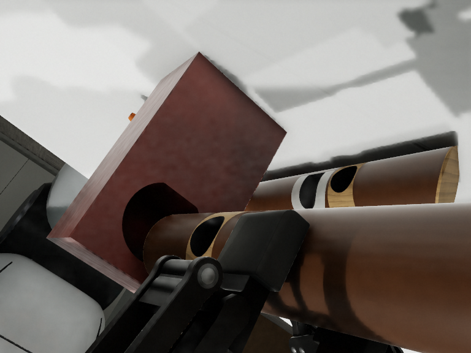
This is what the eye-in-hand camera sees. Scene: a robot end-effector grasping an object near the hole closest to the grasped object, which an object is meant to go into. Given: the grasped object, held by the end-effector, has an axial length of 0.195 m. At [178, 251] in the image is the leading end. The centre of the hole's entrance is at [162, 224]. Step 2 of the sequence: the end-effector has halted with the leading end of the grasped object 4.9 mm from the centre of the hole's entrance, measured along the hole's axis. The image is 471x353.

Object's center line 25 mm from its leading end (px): [209, 254]
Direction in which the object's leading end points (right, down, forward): [-0.55, 0.08, 0.83]
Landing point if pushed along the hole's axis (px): [173, 251]
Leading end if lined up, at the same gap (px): [167, 223]
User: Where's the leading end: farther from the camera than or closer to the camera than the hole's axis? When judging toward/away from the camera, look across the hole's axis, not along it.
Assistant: Farther
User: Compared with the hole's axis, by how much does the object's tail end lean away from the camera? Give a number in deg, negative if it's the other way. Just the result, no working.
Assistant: 2
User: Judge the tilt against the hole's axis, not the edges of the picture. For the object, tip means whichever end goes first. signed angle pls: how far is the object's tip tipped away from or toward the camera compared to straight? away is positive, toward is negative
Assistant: -2°
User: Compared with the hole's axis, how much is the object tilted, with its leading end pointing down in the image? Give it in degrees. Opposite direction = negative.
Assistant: -2
